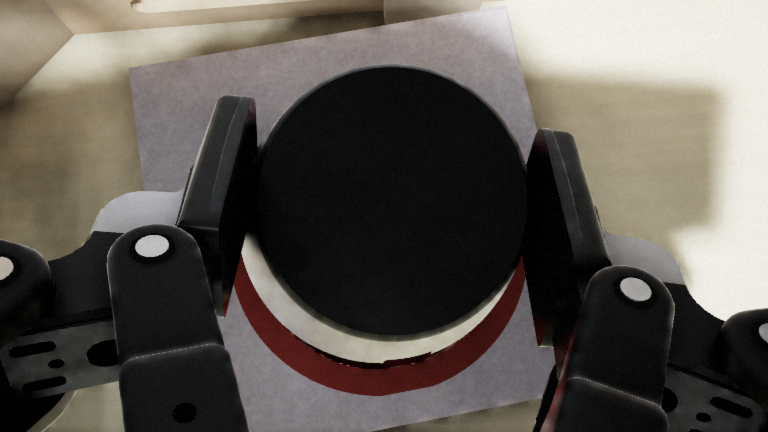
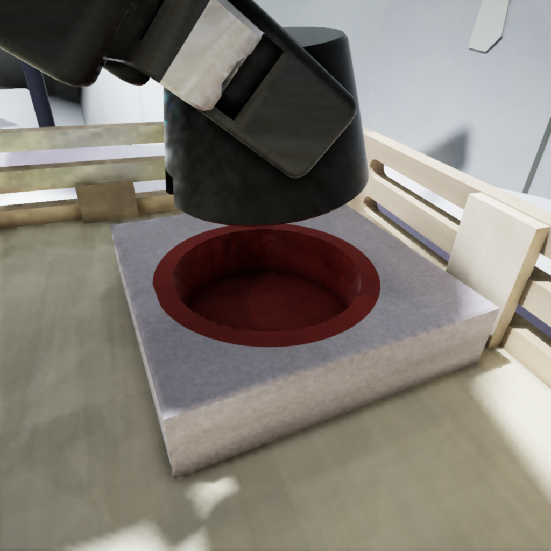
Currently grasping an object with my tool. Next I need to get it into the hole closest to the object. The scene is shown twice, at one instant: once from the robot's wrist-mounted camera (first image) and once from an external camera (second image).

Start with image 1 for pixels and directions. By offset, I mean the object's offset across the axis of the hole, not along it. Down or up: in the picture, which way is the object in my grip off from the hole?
down
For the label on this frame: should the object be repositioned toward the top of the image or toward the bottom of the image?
Top
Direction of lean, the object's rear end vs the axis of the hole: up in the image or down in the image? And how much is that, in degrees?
6.3° down
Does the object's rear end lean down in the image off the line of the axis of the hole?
Yes
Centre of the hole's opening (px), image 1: [379, 242]
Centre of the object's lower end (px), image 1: [381, 219]
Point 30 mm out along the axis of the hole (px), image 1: [380, 219]
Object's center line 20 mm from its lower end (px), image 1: [387, 209]
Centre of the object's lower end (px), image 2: [267, 177]
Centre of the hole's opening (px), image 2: [267, 270]
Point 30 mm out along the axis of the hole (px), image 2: [269, 190]
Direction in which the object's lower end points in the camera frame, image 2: [0.07, 0.80, 0.60]
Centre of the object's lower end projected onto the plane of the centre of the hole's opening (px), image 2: [265, 271]
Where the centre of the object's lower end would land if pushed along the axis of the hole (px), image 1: [379, 244]
